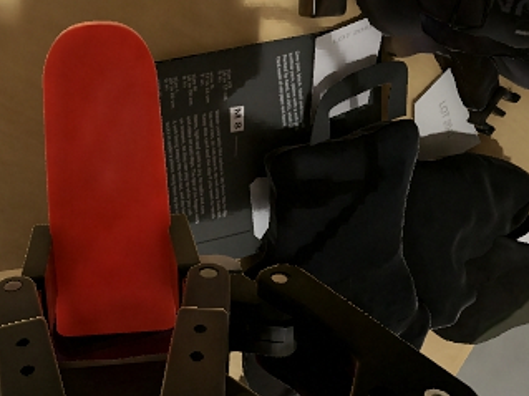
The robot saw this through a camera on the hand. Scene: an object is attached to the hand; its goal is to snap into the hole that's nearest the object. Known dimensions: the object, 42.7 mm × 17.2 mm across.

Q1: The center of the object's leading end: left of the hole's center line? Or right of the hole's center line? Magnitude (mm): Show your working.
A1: Leading end at (116, 318), hole at (117, 324)
Gap along the axis ≈ 4.8 mm
Pushed straight in, it lands at (117, 330)
Its miss has a component of 0.4 px left
Scale that way ≈ 2.71 px/mm
Offset = 0.4 / 2.71 = 0.1 mm
So: 0.1 mm left

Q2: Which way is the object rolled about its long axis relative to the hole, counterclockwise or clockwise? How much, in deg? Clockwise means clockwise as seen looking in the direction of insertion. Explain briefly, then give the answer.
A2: Across its leading end, its midline runs from (57, 322) to (175, 314)
Matched to the hole, that would run from (59, 334) to (170, 304)
So it's rolled about 18° clockwise
So: 18° clockwise

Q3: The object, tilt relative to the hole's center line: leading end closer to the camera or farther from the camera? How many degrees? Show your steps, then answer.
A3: If it were straight, the object would be seen about 54° from end-on
It's seen about 54° from end-on
Its rear end leans 54 - 54 = 0°
So: 0°

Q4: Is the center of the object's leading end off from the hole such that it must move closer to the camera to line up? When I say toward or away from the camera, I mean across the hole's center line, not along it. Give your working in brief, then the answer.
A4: Leading end at (116, 318), hole at (117, 324)
Gap along the axis ≈ 4.8 mm
Pushed straight in, it lands at (117, 330)
Its miss has a component of 5.3 px closer to the camera
Scale that way ≈ 1.69 px/mm
Offset = 5.3 / 1.69 = 3.1 mm
So: no
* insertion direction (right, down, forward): [0.03, 0.95, 0.31]
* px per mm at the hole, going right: 2.7
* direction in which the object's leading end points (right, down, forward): [0.04, 0.95, 0.32]
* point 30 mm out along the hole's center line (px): (113, 253)
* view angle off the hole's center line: 54°
